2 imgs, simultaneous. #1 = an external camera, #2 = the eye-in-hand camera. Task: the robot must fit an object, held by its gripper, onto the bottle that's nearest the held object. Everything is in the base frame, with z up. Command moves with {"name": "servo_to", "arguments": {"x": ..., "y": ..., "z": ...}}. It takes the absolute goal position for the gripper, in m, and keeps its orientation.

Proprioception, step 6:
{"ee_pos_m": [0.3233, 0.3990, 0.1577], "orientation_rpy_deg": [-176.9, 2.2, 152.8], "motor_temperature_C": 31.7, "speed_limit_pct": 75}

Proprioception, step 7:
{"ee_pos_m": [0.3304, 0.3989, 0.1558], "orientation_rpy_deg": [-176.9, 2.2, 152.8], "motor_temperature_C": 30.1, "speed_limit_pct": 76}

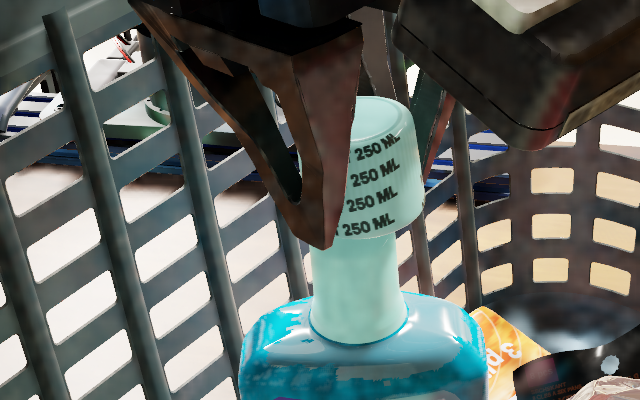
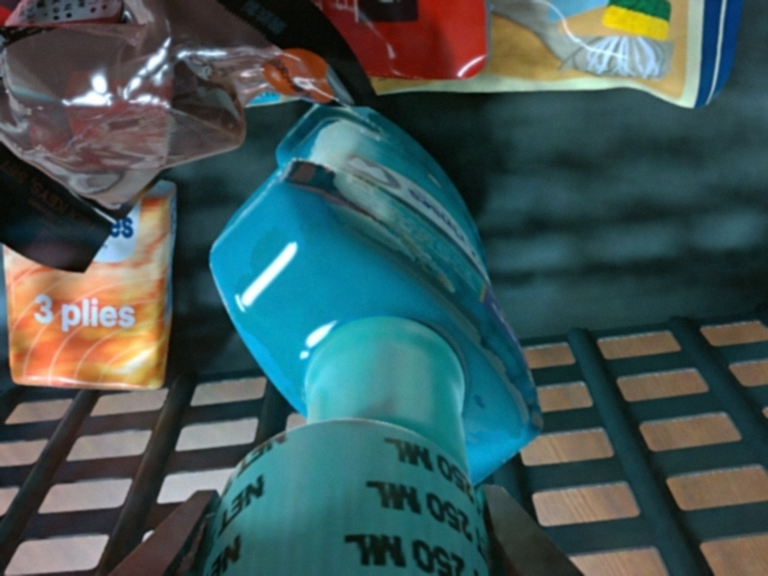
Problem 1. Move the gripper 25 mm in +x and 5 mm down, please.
{"name": "servo_to", "arguments": {"x": 0.3554, "y": 0.3989, "z": 0.1508}}
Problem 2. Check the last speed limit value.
76%
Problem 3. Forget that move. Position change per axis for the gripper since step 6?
[0.0071, -0.0001, -0.0019]
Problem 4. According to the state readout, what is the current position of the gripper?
[0.3304, 0.3989, 0.1558]
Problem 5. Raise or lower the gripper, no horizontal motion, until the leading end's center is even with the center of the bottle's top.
{"name": "servo_to", "arguments": {"x": 0.3304, "y": 0.3989, "z": 0.1502}}
